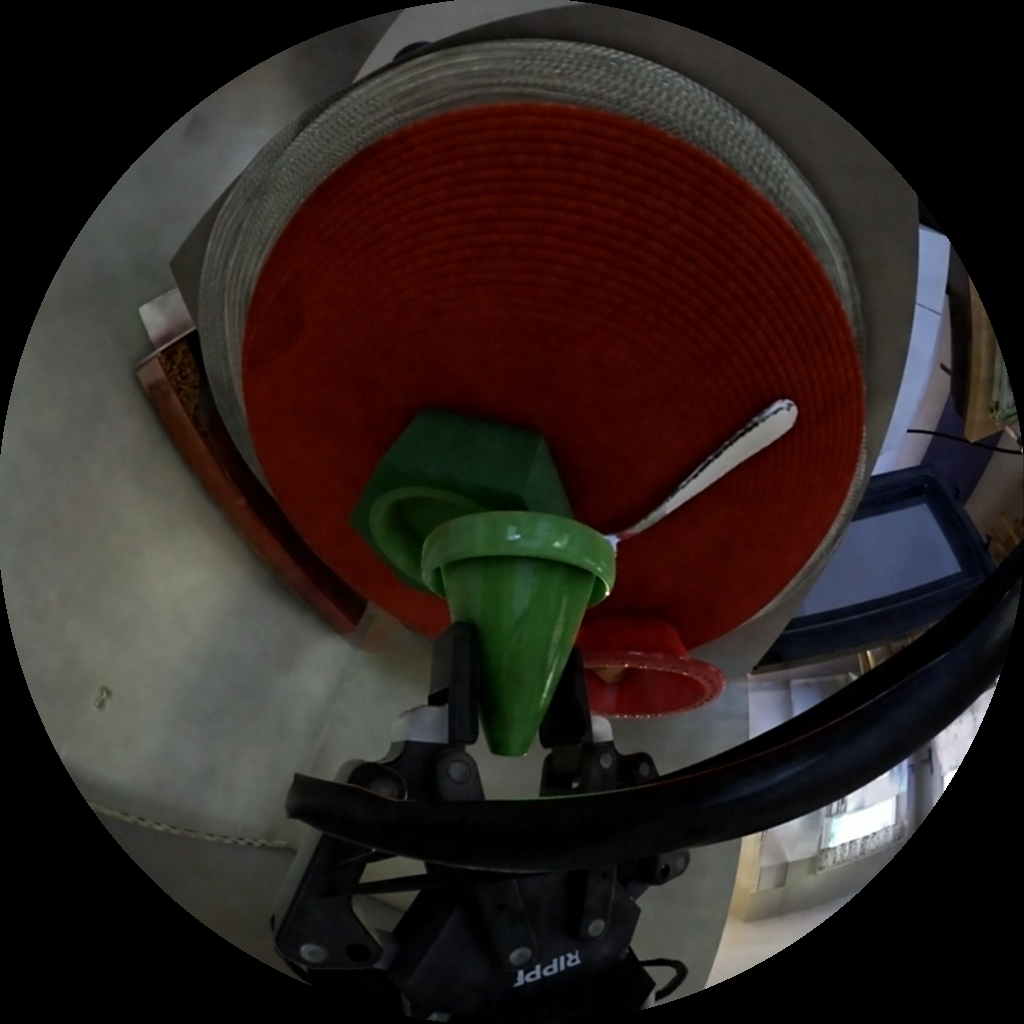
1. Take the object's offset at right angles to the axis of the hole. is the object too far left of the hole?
no
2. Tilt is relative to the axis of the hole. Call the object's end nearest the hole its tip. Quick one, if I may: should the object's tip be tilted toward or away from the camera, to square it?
Away
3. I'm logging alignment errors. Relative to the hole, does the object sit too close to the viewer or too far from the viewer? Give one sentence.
It sits too close to the viewer.
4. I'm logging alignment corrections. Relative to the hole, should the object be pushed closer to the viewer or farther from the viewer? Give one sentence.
It should be pushed farther from the viewer.
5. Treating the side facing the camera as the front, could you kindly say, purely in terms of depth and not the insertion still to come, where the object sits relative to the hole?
In front of it
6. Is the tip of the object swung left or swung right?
It's swung left.
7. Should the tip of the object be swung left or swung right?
It should be swung right.
